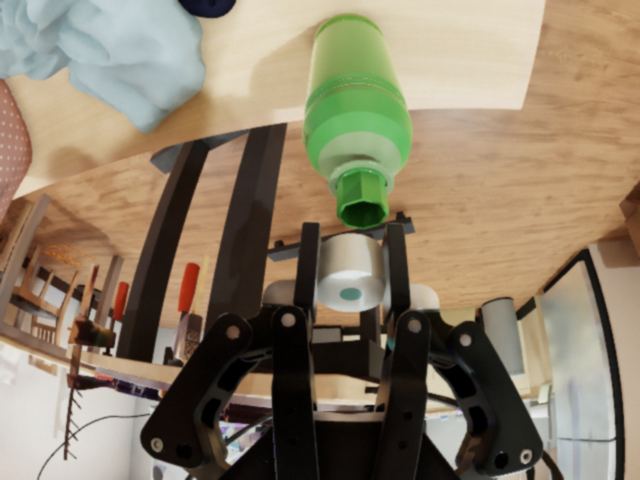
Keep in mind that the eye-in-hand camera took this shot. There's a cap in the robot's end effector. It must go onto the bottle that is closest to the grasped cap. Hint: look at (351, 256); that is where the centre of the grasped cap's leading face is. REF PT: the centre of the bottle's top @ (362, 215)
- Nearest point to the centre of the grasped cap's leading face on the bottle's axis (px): (364, 251)
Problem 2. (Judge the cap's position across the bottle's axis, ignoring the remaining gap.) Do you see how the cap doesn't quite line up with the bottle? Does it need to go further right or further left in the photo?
It needs to go further right.
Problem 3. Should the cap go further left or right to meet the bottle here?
right
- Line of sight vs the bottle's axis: 54°
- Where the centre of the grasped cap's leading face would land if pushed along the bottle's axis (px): (350, 220)
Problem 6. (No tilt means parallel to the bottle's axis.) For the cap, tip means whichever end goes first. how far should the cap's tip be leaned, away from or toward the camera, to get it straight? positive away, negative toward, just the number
-13°
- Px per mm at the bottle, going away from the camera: 1.2
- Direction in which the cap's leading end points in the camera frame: [0.07, -0.72, 0.69]
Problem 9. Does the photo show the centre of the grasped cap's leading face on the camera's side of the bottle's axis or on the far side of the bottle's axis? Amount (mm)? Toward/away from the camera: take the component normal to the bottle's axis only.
4 mm to the far side
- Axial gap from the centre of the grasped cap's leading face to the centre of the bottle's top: 19 mm
